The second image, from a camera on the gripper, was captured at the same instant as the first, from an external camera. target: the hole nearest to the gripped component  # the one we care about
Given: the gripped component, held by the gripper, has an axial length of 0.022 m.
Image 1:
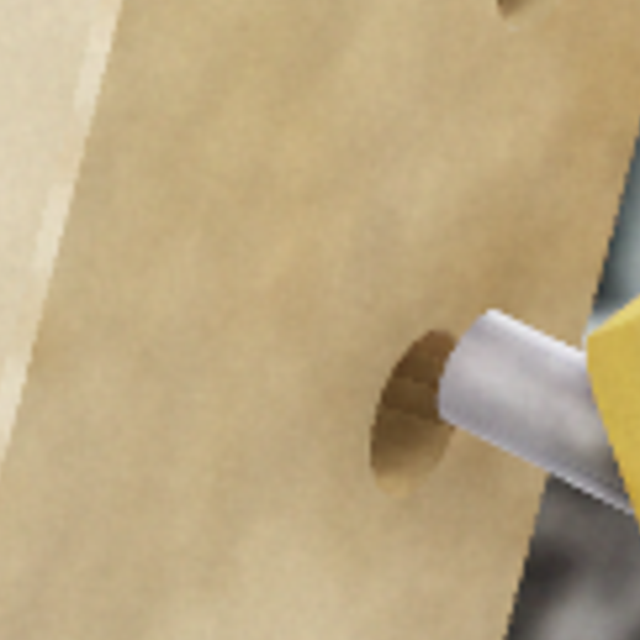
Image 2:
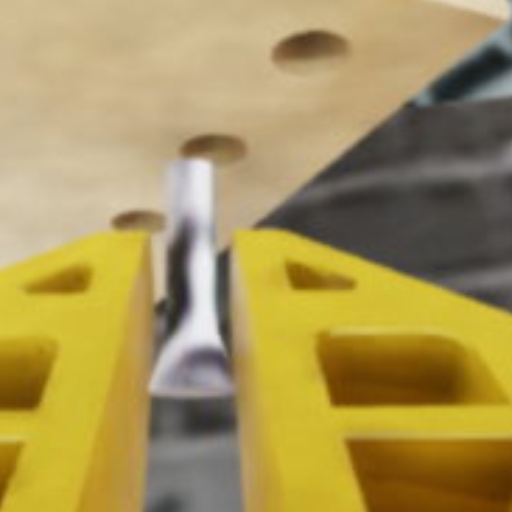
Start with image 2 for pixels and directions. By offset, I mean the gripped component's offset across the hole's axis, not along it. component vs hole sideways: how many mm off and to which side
2.7 mm, left
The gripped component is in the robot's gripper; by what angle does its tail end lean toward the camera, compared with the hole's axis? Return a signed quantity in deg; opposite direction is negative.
-8
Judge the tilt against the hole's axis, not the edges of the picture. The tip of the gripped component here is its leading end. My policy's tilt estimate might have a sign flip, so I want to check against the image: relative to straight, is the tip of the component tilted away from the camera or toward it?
The tip is tilted toward the camera.
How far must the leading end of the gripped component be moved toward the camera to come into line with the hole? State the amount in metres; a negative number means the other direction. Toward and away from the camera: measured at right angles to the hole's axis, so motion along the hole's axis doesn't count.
-0.0052
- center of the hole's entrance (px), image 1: (418,413)
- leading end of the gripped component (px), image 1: (471,365)
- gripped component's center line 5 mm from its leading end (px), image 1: (568,413)
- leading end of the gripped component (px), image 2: (189,166)
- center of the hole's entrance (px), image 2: (213,151)
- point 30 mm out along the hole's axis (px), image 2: (225,440)
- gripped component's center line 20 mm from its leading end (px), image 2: (191,370)
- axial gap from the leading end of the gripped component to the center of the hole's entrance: 0.0044 m
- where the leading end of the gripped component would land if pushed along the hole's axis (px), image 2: (188,129)
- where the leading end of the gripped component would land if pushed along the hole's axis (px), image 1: (386,337)
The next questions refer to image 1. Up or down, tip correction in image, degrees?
Down 7°
